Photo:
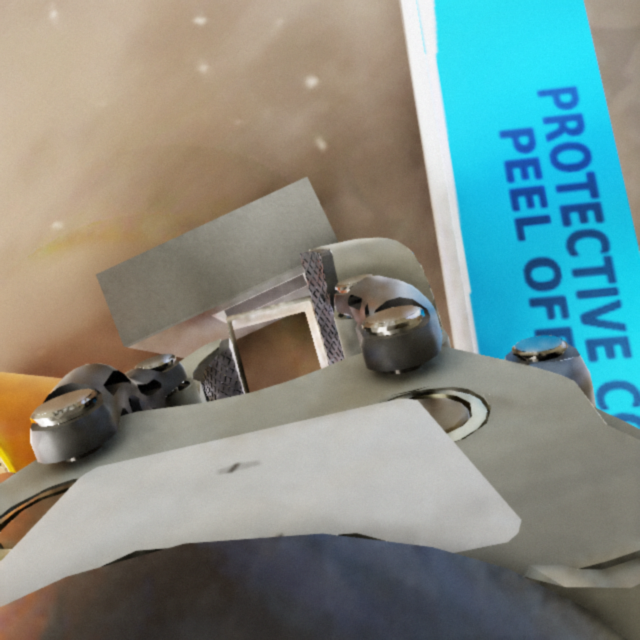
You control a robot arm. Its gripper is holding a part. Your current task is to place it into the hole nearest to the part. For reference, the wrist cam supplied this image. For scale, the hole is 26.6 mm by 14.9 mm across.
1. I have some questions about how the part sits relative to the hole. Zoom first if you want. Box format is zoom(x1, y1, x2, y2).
zoom(170, 250, 320, 400)
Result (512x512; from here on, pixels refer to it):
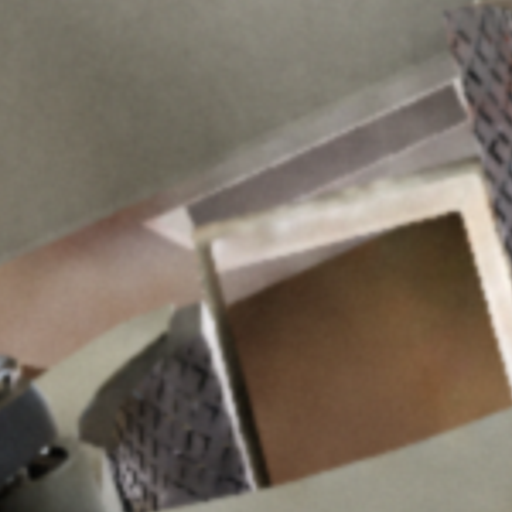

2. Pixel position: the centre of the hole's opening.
(320, 167)

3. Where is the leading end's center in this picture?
(338, 208)

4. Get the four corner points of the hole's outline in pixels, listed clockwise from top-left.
(156, 219), (453, 82), (469, 119), (200, 243)

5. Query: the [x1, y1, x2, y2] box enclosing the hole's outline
[156, 82, 469, 243]

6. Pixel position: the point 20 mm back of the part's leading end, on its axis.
(402, 434)

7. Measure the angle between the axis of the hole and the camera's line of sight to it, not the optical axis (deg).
76.5 degrees

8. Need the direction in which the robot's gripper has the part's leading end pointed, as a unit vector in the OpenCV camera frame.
[-0.28, -0.94, 0.17]

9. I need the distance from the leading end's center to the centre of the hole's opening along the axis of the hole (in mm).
4.0 mm

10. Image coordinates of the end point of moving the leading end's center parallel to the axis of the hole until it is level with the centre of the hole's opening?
(320, 166)

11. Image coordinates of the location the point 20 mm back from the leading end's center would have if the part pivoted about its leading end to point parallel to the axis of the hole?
(434, 423)

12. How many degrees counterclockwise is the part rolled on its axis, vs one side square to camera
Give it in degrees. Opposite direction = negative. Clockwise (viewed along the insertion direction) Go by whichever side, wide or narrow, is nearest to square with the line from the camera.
-5.4

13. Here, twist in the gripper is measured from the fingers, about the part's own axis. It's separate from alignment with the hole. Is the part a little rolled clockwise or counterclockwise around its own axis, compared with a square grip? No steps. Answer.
Clockwise

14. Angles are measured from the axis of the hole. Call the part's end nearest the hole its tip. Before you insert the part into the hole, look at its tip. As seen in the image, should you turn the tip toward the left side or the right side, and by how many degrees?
The left side, 8.0 degrees

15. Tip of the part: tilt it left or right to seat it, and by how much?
Left by 8.0°

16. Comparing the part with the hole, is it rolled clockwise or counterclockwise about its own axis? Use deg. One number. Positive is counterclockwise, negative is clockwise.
-12.3

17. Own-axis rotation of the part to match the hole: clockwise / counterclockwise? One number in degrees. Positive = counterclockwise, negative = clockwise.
12.3
